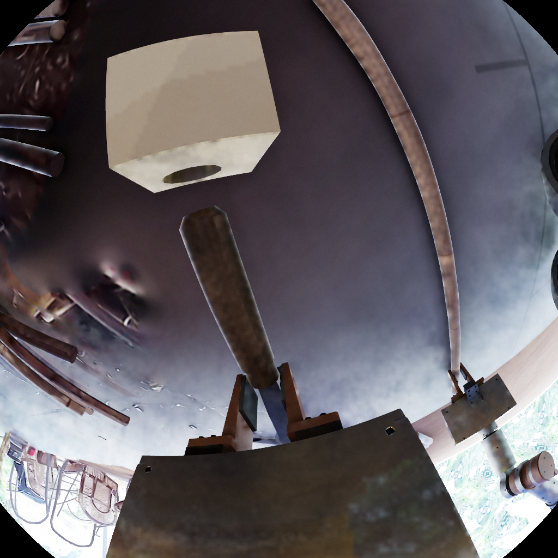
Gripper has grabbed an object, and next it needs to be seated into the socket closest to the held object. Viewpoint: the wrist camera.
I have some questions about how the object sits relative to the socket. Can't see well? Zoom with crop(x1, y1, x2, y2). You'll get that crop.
crop(10, 60, 320, 370)
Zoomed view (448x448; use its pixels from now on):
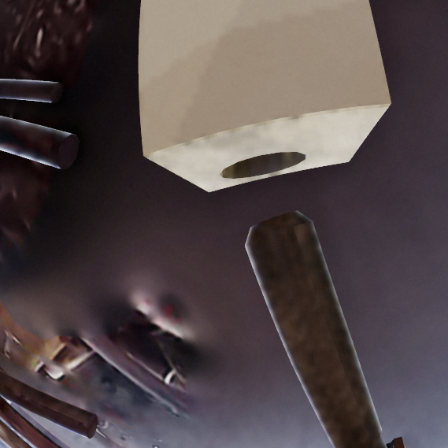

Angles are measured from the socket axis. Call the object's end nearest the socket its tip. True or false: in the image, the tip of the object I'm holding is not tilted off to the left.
False

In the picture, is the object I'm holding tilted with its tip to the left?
Yes

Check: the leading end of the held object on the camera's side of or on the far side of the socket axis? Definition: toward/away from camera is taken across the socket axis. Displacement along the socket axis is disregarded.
Far side

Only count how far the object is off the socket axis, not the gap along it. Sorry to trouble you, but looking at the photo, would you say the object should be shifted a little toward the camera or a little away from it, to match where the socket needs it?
toward

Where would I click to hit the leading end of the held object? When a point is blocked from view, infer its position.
(274, 219)

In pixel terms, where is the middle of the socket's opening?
(263, 165)

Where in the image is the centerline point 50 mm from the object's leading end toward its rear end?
(314, 333)

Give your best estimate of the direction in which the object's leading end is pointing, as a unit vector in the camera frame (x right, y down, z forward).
[-0.29, -0.91, -0.28]

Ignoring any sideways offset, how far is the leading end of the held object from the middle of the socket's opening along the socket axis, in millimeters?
19.5 mm

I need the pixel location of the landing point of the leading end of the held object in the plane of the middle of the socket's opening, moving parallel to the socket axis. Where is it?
(265, 172)
